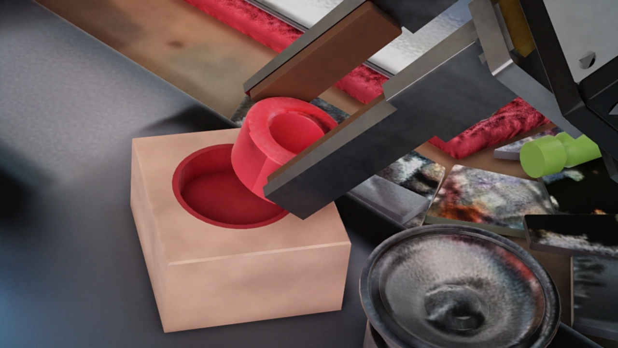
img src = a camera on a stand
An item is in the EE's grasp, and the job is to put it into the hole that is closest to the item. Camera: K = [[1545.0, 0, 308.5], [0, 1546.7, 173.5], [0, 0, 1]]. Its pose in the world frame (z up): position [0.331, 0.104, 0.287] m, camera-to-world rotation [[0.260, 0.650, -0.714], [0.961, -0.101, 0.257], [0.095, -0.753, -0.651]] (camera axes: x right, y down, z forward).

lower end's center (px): (281, 170)
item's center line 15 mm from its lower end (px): (298, 133)
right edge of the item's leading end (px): (331, 185)
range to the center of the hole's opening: 45.3 cm
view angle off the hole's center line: 49°
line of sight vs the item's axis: 50°
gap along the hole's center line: 8 mm
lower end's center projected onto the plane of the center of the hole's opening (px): (278, 190)
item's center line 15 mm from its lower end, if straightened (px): (285, 130)
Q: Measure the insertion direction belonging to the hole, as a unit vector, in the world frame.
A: [0.00, 0.00, -1.00]
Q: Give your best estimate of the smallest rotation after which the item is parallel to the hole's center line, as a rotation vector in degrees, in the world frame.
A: [13, -5, 0]
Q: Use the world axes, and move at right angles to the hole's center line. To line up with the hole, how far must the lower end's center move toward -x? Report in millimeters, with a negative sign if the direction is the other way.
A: 4
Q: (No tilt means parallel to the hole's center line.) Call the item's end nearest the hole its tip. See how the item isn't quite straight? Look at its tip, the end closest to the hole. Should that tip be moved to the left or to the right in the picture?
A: Right
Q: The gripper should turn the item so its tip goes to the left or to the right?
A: So the tip goes to the right.
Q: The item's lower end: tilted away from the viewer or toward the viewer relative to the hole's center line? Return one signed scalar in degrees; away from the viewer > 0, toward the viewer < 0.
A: 1
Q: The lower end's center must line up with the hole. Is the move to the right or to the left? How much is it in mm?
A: left, 12 mm
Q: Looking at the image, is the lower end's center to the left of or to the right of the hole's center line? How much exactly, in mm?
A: right, 12 mm
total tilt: 14°
